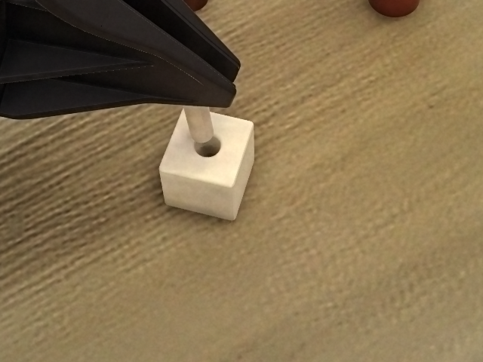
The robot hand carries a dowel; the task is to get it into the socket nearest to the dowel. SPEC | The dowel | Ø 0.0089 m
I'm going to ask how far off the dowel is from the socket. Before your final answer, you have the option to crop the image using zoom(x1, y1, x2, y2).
zoom(140, 70, 250, 180)
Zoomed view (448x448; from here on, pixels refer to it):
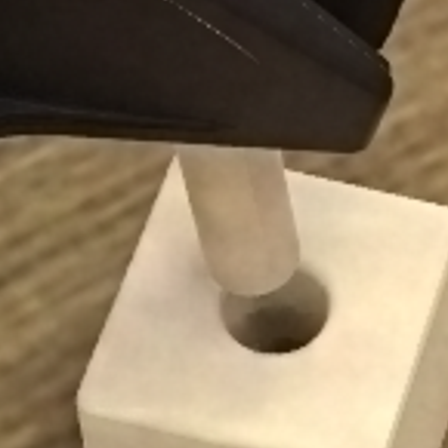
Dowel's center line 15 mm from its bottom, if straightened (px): x=244, y=164
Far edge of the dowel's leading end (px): x=248, y=213
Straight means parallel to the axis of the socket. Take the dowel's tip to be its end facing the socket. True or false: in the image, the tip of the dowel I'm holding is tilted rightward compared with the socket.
True
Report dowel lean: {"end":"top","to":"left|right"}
{"end":"top","to":"left"}
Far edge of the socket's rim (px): x=270, y=257
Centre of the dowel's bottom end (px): x=252, y=255
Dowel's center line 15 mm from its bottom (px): x=234, y=177
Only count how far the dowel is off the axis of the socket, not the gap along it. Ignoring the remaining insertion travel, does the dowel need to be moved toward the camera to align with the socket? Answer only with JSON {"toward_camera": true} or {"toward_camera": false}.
{"toward_camera": true}
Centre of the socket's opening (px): x=274, y=303
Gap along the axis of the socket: 2.6 mm
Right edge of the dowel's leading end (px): x=300, y=249
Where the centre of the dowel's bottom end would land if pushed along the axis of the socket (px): x=254, y=270
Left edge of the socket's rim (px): x=218, y=308
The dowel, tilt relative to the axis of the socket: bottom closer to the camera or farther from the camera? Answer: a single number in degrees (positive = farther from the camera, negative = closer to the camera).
5
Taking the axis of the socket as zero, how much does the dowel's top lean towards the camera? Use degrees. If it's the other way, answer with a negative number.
5
